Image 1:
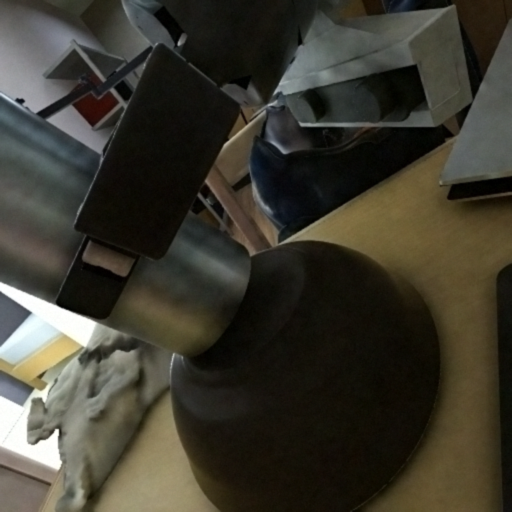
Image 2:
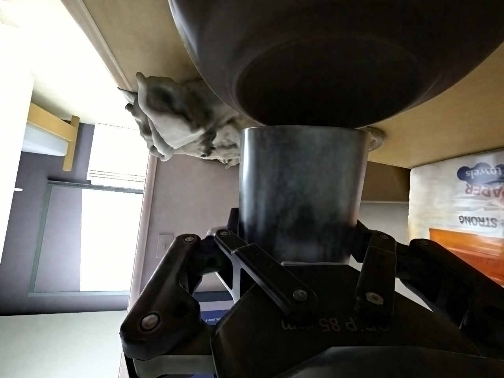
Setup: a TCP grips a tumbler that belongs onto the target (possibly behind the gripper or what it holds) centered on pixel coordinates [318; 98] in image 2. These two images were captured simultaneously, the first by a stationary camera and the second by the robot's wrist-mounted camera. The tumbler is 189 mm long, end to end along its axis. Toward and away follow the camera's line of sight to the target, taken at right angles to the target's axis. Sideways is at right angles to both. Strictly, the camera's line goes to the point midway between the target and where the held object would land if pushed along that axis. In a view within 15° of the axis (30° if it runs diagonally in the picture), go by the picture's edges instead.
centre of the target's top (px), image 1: (243, 303)
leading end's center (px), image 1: (211, 296)
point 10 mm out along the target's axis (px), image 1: (235, 294)
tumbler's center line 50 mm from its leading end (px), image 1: (141, 260)
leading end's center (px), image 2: (301, 133)
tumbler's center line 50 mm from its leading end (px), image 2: (294, 206)
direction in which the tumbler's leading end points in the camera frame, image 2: [0.05, -0.98, -0.19]
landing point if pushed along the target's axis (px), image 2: (303, 108)
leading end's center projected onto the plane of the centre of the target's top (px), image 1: (226, 312)
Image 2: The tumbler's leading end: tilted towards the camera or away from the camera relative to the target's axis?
towards
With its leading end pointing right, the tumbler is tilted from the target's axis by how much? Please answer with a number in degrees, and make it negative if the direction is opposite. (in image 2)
1
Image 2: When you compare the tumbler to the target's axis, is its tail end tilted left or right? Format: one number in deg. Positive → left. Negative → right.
1
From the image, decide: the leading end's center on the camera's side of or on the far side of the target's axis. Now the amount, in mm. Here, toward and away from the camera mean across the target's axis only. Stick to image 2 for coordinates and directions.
far side, 11.9 mm
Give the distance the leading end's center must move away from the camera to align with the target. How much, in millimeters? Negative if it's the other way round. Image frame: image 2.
-11.9
